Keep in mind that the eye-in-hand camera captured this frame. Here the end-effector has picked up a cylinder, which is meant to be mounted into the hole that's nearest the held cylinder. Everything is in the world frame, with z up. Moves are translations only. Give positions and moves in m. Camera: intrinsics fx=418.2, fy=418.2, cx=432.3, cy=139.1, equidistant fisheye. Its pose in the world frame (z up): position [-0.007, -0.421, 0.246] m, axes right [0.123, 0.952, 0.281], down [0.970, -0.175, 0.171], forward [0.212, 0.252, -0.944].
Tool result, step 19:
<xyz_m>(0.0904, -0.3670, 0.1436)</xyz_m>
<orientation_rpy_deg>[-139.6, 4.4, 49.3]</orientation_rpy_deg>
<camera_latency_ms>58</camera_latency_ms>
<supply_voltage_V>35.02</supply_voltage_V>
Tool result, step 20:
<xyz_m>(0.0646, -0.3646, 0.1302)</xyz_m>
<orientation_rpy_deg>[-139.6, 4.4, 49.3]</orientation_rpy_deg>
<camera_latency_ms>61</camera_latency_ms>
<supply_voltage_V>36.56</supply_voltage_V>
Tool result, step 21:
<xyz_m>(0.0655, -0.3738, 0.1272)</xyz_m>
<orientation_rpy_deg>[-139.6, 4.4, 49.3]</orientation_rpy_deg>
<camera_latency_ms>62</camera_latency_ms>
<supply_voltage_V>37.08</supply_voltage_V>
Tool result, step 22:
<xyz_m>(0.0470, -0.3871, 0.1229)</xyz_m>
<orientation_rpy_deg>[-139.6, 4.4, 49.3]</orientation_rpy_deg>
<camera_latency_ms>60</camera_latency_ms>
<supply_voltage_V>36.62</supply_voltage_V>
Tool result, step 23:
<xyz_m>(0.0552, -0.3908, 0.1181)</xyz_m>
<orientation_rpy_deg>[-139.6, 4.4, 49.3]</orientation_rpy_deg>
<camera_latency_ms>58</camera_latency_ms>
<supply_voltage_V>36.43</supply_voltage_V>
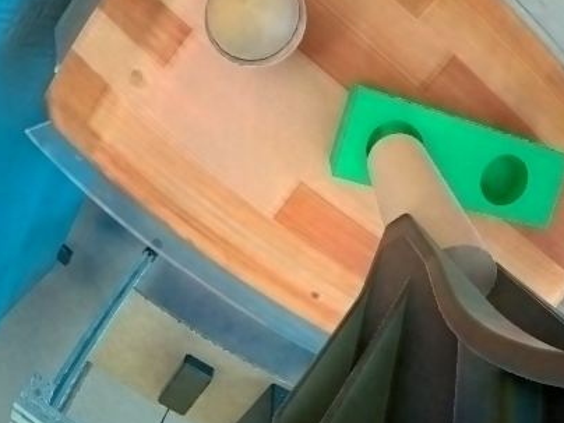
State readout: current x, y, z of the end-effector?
(0.0552, -0.3908, 0.1181)
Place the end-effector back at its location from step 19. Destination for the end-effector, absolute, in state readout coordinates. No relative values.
(0.0904, -0.3670, 0.1436)
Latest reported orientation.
[-139.6, 4.4, 49.3]
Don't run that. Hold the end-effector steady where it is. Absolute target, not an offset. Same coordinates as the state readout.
(0.0552, -0.3908, 0.1181)
